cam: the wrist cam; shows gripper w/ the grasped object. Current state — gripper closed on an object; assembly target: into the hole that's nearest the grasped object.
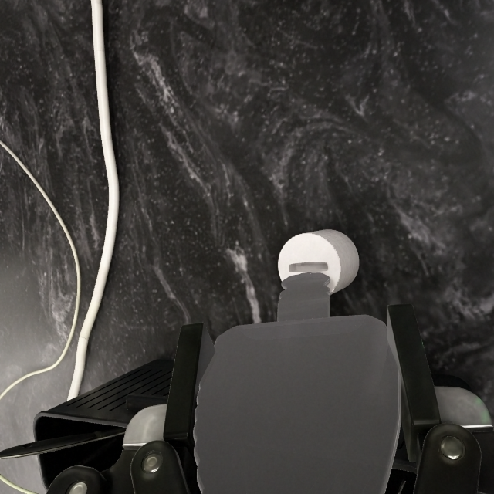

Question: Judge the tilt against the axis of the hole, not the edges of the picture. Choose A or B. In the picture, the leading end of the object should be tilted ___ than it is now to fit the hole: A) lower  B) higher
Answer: A

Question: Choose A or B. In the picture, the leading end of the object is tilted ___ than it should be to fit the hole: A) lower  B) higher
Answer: B

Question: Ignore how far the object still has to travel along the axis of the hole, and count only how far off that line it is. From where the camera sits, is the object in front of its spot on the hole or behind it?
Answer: behind

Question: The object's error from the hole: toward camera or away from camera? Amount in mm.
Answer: Away from camera, 1.8 mm.

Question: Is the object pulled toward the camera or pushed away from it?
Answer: pushed

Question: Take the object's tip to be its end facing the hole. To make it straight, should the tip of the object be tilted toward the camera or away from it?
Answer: The tip should be tilted 22° toward the camera.

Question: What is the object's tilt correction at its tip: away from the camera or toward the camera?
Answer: The tip needs 22° toward the camera.

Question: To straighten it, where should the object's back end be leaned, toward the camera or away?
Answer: It should be leaned away from the camera.

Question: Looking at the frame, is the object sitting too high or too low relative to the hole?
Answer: Too low

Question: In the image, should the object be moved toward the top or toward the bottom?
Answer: Top
